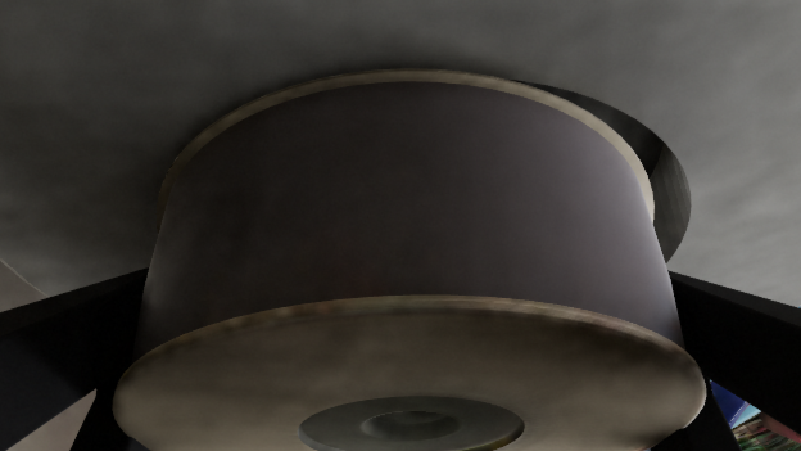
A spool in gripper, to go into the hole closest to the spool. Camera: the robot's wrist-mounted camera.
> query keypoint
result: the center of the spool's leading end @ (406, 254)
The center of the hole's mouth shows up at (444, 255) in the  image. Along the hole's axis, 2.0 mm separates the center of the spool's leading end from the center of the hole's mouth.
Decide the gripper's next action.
Shift the spool 5.7 mm right and 3.8 mm farther from the camera. Then push it straight in.

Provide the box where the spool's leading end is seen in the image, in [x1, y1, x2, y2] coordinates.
[156, 69, 651, 350]

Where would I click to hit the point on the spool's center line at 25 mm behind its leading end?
(410, 422)

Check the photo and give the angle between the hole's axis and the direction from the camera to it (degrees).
58°

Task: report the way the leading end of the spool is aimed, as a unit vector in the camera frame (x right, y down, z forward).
[-0.03, -0.86, 0.51]

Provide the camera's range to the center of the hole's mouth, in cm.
9.6 cm

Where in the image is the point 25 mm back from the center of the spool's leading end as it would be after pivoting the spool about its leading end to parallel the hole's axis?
(408, 423)

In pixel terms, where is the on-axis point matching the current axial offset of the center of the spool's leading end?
(445, 267)

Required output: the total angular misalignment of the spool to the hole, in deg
1°
